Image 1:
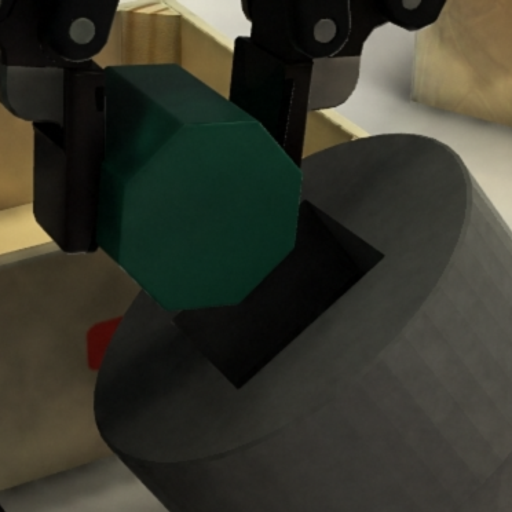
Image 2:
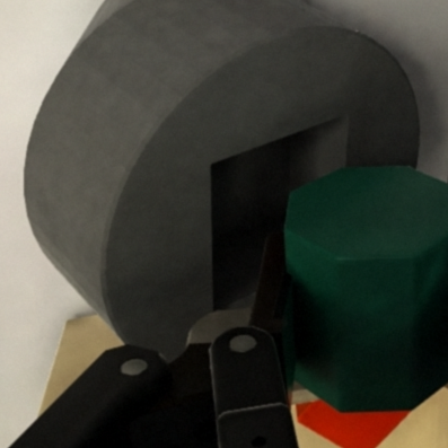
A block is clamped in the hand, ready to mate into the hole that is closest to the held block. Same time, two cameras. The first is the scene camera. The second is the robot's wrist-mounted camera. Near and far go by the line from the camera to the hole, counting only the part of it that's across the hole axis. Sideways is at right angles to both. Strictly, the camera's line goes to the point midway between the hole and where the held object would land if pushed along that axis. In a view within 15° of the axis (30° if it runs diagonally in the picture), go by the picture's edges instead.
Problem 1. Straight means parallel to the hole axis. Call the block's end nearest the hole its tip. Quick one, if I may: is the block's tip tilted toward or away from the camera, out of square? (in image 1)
Away
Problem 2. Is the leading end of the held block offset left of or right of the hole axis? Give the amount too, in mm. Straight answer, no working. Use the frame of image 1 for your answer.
Left, 1 mm
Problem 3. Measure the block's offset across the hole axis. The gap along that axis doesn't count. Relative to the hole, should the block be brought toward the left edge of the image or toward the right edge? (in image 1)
It should be brought toward the right edge.
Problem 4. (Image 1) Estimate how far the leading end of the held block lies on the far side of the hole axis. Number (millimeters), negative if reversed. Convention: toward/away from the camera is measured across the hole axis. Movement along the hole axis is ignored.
4
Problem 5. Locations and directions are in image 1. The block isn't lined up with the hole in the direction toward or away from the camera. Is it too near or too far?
Too far
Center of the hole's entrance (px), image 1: (273, 289)
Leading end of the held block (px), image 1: (225, 240)
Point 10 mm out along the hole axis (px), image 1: (245, 255)
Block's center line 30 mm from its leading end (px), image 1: (136, 144)
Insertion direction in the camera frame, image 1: [0.56, 0.67, 0.49]
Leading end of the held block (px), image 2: (318, 253)
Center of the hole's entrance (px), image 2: (281, 212)
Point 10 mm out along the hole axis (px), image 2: (307, 232)
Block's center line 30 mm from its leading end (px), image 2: (413, 307)
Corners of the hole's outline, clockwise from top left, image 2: (209, 162), (349, 113), (339, 252), (213, 311)
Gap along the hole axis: 13 mm
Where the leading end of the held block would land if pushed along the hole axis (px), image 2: (283, 226)
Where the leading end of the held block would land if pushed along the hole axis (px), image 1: (262, 285)
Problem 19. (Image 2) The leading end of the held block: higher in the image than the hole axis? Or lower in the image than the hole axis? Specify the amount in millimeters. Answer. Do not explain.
Lower, 2 mm
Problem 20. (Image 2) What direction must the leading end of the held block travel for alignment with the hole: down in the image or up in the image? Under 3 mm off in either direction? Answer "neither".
neither
